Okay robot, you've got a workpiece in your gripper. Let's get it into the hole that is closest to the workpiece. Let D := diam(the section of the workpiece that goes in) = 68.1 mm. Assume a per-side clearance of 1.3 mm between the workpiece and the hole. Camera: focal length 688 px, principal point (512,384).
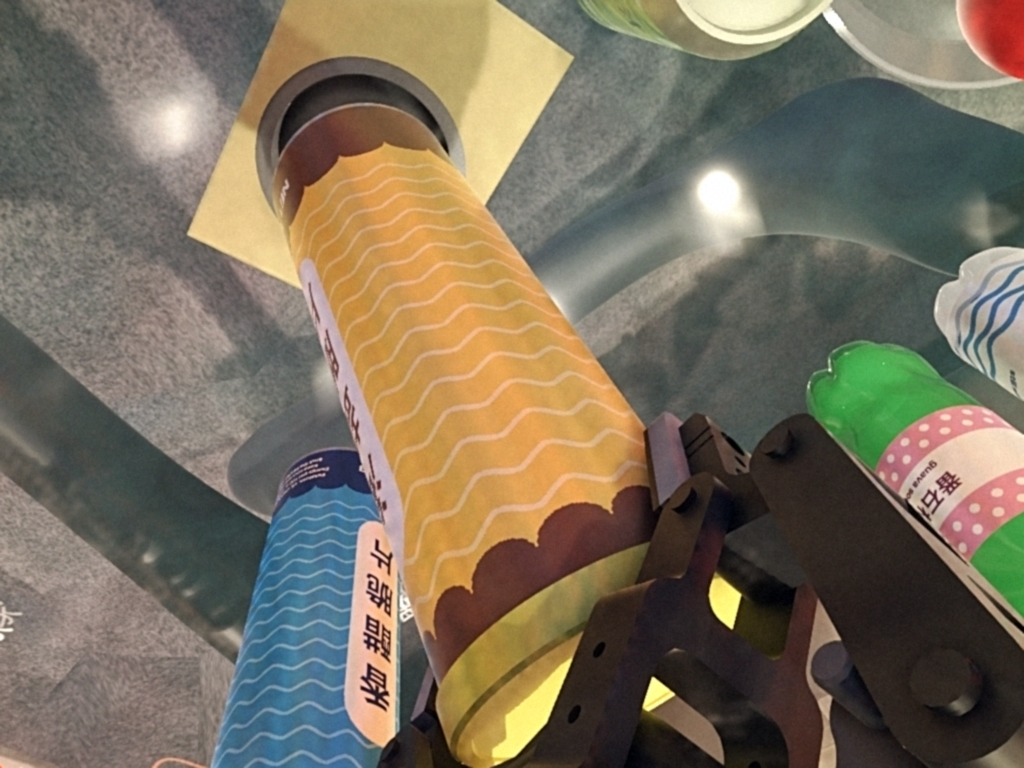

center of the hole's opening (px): (363,169)
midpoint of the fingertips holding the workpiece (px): (579,543)
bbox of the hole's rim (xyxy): [271, 74, 451, 252]
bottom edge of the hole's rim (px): (372,253)
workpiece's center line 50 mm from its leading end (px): (401,262)
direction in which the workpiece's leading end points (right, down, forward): [-0.39, -0.67, 0.63]
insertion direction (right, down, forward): [-0.13, -0.51, 0.85]
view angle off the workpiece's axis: 31 degrees
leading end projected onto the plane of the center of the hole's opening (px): (366,178)
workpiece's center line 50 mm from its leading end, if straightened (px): (355,232)

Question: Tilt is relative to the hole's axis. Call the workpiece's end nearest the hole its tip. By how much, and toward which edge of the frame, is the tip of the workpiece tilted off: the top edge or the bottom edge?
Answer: 14° toward the top edge

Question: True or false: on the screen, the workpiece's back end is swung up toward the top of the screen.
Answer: False

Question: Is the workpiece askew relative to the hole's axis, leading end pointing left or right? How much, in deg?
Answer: left, 16 degrees

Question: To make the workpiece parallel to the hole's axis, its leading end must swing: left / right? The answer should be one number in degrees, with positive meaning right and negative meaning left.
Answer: 16

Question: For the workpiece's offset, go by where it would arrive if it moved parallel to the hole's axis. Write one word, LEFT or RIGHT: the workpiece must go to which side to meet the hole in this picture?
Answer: LEFT

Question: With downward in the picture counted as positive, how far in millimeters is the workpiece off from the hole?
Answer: +4 mm

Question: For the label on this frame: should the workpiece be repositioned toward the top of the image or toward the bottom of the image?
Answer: Top
